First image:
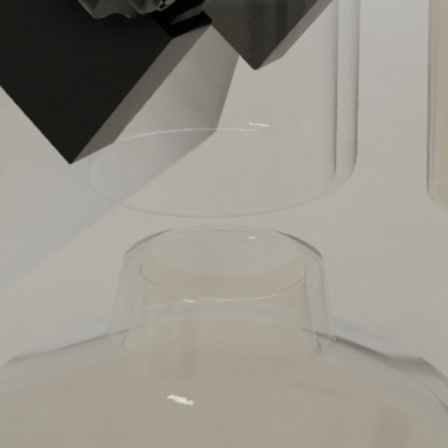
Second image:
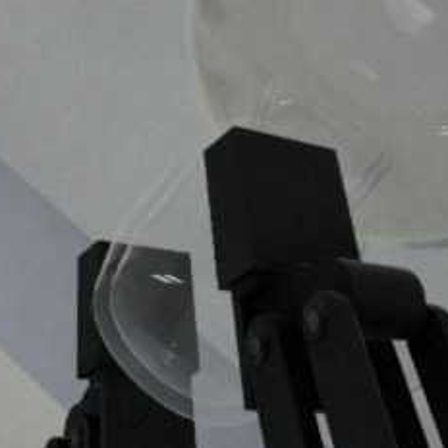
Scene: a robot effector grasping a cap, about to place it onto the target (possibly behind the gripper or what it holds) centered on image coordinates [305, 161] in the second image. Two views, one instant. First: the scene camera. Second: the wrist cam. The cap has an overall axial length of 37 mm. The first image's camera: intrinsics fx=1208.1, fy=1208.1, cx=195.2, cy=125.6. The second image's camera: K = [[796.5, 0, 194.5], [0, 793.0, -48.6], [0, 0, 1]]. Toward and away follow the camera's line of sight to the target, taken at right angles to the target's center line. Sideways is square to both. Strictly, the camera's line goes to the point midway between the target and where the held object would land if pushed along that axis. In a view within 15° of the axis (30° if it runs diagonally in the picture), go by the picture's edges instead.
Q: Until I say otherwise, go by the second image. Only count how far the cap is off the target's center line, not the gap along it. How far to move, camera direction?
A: 2.1 mm toward the camera.
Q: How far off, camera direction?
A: 2.1 mm too far from the camera.
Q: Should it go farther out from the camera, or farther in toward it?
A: Farther in toward the camera, 2.1 mm.
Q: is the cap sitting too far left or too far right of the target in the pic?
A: too far left
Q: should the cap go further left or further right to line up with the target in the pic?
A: further right
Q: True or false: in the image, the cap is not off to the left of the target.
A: False
